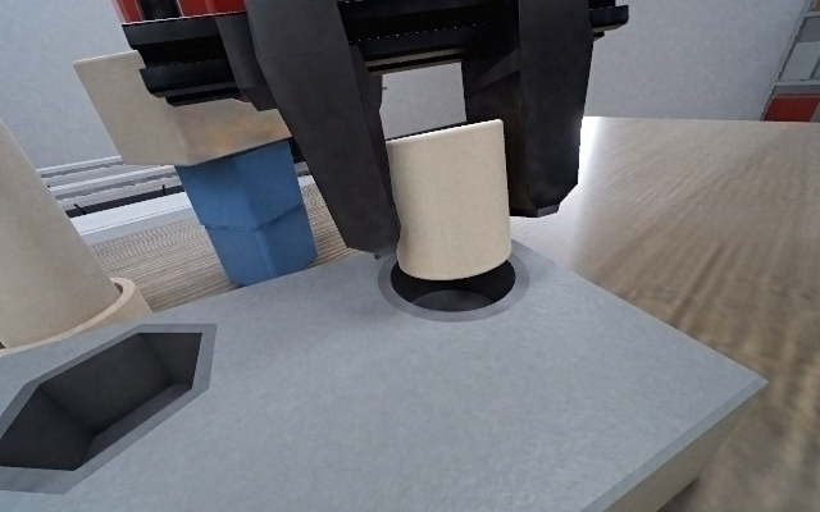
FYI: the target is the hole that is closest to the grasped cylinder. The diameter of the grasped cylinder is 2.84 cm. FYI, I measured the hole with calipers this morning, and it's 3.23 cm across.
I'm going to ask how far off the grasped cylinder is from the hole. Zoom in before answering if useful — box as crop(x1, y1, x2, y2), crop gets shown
crop(360, 40, 640, 320)
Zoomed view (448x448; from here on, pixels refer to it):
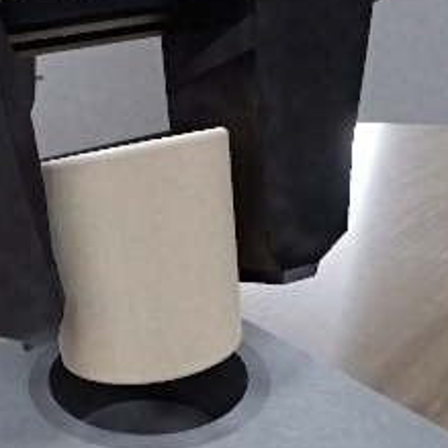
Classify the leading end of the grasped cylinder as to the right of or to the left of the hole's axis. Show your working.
Leading end at (149, 344), hole at (145, 370)
Gap along the axis ≈ 4.7 mm
Pushed straight in, it lands at (149, 369)
Its miss has a component of 4.4 px to the right
Scale that way ≈ 6.11 px/mm
Offset = 4.4 / 6.11 = 0.7 mm
=> Right
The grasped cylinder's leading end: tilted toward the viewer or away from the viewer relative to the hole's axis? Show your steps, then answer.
If it were straight, the grasped cylinder would be seen about 60° from end-on
It's seen about 68° from end-on
Its top leans 68 - 60 = 8° away from the viewer, so its leading end points toward the viewer
=> Toward
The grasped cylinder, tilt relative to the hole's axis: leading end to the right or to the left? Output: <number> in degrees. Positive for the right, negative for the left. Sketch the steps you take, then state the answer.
Leading end at (149, 344)
20 mm back along its center line: (131, 219)
If it were straight, that would be at (147, 221)
The difference has a component of 16.4 px to the left
At about 7.02 px/mm, that's 16.4 / 7.02 = 2.3 mm
Its top leans asin(2.3 / 20) = 7° that way, so its leading end points to the right
=> 7
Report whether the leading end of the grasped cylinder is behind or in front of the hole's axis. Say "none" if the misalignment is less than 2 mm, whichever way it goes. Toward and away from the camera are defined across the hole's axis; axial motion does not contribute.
none
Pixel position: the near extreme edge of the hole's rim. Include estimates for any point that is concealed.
(146, 435)
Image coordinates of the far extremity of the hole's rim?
(145, 324)
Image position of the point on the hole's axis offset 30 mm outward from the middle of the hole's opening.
(141, 184)
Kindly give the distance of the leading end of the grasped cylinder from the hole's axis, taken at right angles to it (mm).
0.8
